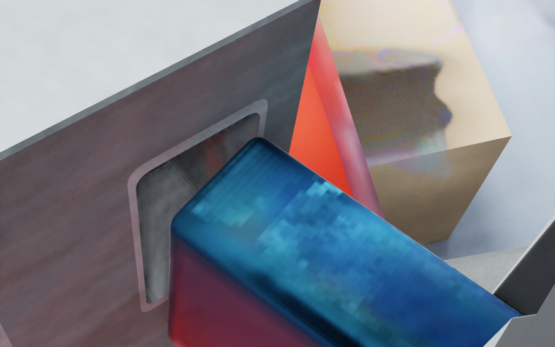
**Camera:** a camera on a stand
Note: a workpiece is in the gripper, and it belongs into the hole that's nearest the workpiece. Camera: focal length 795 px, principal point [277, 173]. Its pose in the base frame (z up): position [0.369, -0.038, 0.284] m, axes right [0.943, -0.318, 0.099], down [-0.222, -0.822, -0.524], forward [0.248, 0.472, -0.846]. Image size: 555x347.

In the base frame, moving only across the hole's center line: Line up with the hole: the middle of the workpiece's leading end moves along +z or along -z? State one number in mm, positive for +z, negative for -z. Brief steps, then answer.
Move right ≈ 2.5 mm, along [0.90, 0.32, 0.30]
Move farther from the camera ≈ -1.7 mm, along [0.28, 0.10, -0.95]
z: 2.5 × 0.3 + -1.7 × -0.95 = 2.4 mm
=> +2.4

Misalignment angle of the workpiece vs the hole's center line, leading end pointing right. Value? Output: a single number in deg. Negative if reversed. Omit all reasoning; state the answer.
-14

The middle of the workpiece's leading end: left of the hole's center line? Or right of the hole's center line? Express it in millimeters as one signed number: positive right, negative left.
-2.5

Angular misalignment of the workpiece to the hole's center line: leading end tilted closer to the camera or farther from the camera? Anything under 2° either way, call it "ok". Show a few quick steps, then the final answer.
If it were straight, the workpiece would be seen about 69° from end-on
It's seen about 75° from end-on
Its tail end leans 75 - 69 = 6° farther from the camera, so its leading end points closer to the camera
=> Closer

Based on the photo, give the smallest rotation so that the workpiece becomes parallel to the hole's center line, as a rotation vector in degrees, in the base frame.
[-1, 0, -15]

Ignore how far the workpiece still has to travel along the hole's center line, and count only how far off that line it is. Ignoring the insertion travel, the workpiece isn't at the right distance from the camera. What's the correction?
Bring it closer to the camera.

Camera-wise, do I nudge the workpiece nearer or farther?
nearer

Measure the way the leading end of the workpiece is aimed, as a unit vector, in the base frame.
[-0.57, 0.82, 0.02]

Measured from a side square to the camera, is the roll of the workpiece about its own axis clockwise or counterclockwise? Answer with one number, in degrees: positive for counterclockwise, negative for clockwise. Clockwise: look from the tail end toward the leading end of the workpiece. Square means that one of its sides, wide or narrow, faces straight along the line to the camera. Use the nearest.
-23

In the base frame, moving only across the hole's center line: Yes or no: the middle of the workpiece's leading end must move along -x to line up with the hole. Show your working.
Move right ≈ 2.5 mm, along [0.90, 0.32, 0.30]
Move farther from the camera ≈ -1.7 mm, along [0.28, 0.10, -0.95]
x: 2.5 × 0.9 + -1.7 × 0.28 = 1.8 mm
=> No

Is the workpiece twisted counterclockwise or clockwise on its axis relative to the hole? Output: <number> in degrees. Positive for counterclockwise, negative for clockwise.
-1

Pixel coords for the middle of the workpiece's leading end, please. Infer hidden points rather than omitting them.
[204, 242]

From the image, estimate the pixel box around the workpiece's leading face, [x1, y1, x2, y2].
[163, 129, 254, 334]

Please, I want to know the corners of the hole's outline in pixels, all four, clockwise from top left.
[134, 179], [261, 107], [241, 246], [146, 307]

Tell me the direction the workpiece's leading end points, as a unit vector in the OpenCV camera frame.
[-0.80, -0.56, 0.23]

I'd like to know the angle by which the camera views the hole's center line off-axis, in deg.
67

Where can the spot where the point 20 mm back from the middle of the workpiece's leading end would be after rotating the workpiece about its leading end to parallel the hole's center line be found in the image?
[249, 299]

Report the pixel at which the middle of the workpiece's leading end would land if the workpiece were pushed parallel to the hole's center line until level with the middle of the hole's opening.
[191, 226]
